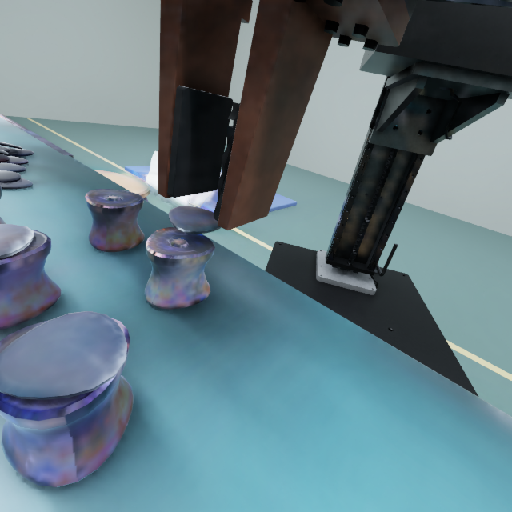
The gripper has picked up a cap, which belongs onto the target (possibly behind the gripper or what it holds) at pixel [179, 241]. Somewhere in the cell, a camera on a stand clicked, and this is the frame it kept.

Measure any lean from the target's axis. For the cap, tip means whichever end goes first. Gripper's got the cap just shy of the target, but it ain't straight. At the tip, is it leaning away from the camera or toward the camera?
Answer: Away
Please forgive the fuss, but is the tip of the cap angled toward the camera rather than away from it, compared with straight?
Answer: No
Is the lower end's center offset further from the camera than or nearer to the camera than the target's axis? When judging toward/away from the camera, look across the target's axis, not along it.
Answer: further
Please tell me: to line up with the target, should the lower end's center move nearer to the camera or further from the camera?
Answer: nearer
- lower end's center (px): (195, 220)
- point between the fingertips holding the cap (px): (215, 203)
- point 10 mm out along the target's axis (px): (181, 214)
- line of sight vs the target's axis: 63°
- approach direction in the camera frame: [-0.18, 0.87, 0.46]
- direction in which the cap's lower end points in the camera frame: [-0.22, 0.84, 0.50]
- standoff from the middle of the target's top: 5.6 mm
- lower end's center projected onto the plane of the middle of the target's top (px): (194, 234)
